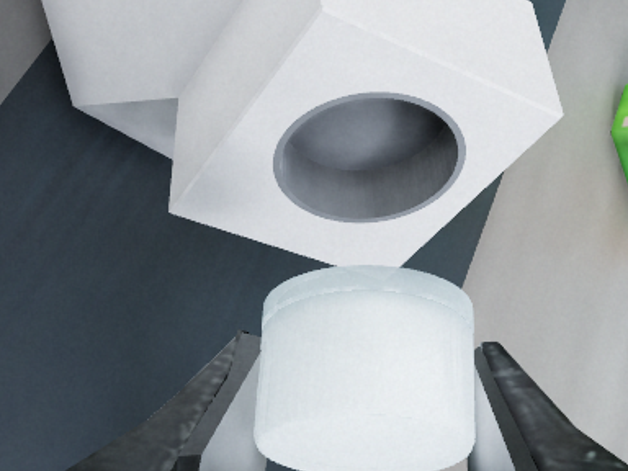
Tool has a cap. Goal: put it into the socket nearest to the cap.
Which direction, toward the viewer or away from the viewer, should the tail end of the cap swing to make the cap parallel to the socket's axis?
toward
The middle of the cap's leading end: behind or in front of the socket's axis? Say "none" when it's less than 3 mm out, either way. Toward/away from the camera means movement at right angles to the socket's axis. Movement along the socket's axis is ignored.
in front
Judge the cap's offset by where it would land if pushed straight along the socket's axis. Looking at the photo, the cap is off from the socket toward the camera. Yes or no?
Yes
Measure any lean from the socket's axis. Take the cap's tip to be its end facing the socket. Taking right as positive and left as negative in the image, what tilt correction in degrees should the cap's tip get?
-5°
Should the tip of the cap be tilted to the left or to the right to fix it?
The tip should be tilted to the left.
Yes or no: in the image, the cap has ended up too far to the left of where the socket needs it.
Yes
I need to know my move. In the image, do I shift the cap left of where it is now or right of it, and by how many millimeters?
Right of it, 2 mm
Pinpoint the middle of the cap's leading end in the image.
(367, 313)
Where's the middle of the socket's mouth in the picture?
(369, 162)
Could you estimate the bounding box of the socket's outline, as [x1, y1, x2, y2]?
[280, 98, 457, 218]
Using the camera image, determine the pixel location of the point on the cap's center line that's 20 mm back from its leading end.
(364, 444)
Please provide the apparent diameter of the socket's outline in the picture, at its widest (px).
178 px
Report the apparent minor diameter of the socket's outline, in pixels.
119 px
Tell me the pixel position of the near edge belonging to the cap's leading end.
(361, 264)
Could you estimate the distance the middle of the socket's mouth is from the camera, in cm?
17.2 cm
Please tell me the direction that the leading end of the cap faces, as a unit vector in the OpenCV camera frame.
[0.03, -0.85, 0.53]
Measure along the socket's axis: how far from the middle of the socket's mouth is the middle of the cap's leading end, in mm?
37 mm
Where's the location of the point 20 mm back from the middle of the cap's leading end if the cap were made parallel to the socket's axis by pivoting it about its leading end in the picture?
(377, 436)
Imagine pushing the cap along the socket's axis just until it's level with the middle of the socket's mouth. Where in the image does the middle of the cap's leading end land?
(353, 138)
